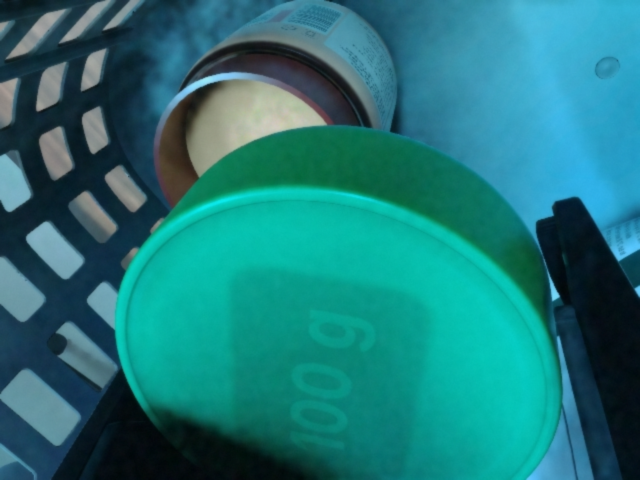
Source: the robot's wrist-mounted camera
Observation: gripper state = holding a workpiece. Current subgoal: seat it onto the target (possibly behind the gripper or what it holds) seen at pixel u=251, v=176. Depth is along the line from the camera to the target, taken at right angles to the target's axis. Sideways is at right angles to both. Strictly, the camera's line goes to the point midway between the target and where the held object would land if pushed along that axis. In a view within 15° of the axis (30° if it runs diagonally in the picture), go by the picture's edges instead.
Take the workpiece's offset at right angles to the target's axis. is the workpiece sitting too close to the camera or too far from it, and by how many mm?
too close to the camera, 23.0 mm
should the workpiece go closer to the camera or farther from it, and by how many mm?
farther from the camera, 23.0 mm
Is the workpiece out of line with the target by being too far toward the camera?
Yes
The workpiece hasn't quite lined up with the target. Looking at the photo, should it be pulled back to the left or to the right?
It should be pulled back to the left.
